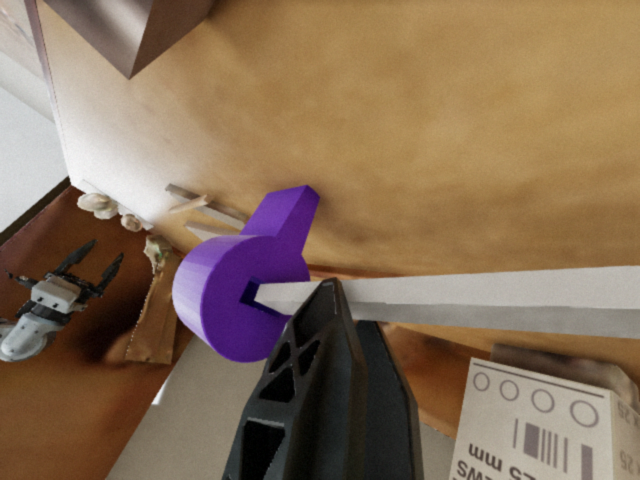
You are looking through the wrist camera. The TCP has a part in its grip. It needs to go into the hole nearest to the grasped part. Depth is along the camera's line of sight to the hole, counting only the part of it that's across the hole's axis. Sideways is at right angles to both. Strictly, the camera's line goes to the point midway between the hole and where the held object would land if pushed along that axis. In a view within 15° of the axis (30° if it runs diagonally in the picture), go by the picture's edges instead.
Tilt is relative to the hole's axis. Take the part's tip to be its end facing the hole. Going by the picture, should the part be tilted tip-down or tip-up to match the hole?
tip-up
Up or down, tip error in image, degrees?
Down 10.8°
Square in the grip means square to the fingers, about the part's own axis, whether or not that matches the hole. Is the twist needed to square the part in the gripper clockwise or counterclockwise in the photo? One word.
clockwise
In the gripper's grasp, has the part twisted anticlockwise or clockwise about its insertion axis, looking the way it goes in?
Anticlockwise
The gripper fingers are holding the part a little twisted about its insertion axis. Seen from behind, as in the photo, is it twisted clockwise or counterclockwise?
Counterclockwise
